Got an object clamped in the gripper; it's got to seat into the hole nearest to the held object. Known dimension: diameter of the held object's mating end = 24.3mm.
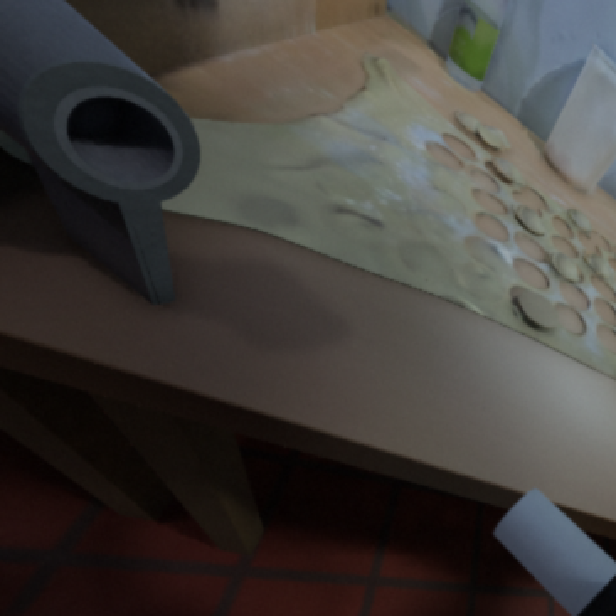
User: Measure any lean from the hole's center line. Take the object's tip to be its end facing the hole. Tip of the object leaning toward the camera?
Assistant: No

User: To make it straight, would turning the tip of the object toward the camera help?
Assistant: Yes

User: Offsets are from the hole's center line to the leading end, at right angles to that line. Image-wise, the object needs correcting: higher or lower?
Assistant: Higher

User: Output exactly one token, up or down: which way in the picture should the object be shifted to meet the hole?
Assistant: up

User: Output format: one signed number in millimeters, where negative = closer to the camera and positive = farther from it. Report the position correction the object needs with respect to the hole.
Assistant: 2.3
